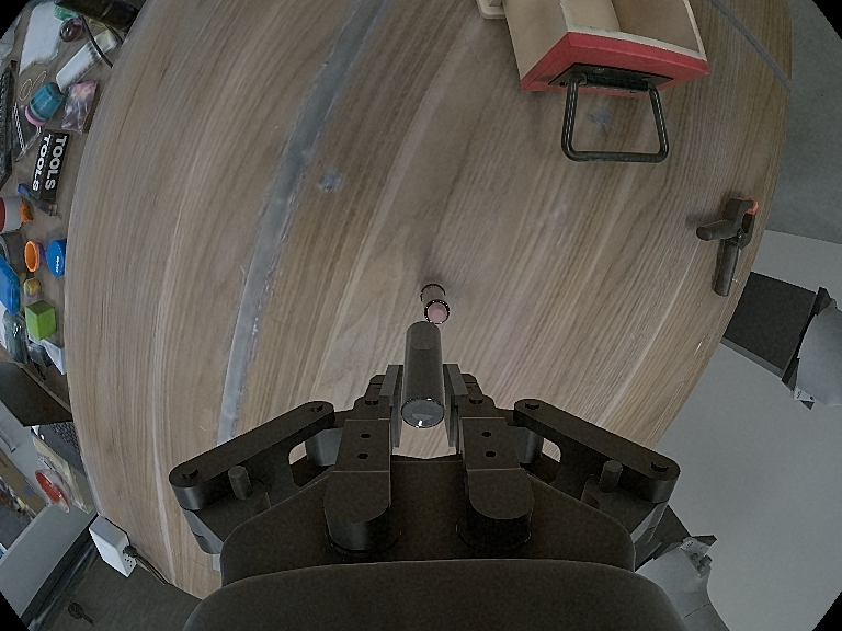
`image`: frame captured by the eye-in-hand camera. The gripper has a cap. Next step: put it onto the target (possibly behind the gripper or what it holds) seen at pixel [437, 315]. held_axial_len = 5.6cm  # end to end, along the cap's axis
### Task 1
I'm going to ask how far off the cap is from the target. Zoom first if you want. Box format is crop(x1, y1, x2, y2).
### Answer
crop(360, 290, 470, 400)
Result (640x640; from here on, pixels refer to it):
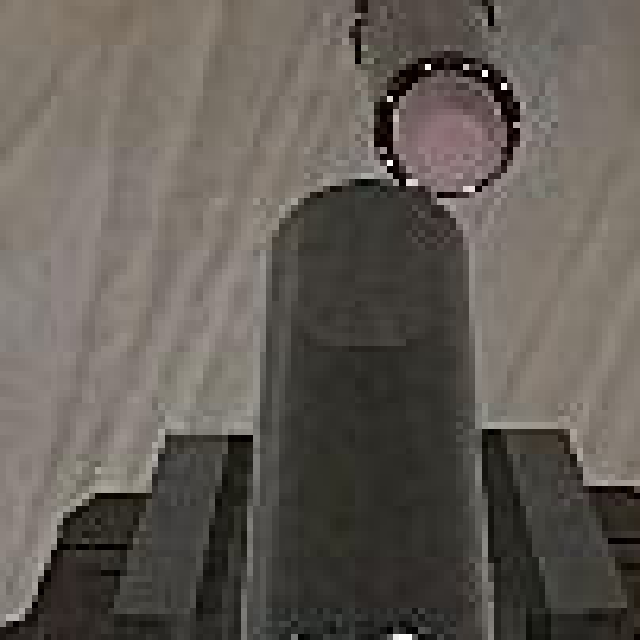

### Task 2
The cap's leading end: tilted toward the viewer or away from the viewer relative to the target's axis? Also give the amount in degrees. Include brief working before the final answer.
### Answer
If it were straight, the cap would be seen about 21° from end-on
It's seen about 34° from end-on
Its tail end leans 34 - 21 = 13° away from the viewer, so its leading end points toward the viewer
Answer: 13° toward

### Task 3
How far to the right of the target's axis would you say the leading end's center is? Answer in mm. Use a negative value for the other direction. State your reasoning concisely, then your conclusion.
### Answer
Leading end at (368, 266), target at (452, 147)
Gap along the axis ≈ 25.2 mm
Pushed straight on, it lands at (360, 180)
Its miss has a component of 96.2 px to the left
Scale that way ≈ 9.71 px/mm
Offset = 96.2 / 9.71 = 9.9 mm
Answer: -9.9

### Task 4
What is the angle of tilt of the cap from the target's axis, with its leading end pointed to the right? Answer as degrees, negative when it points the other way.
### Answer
4

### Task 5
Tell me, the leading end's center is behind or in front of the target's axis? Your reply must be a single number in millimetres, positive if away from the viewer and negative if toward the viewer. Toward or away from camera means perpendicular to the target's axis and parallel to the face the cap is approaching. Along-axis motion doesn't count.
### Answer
1.8

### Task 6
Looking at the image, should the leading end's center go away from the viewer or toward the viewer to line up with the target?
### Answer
Toward

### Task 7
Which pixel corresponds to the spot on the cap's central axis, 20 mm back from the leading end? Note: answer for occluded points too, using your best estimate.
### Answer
(368, 401)

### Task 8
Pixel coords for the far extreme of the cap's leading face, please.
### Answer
(385, 348)

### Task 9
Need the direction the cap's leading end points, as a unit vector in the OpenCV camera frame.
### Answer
[0.01, -0.51, 0.86]

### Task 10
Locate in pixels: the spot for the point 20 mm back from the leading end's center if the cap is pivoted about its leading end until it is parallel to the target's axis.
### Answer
(376, 353)

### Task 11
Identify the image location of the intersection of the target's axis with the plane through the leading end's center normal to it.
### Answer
(472, 229)
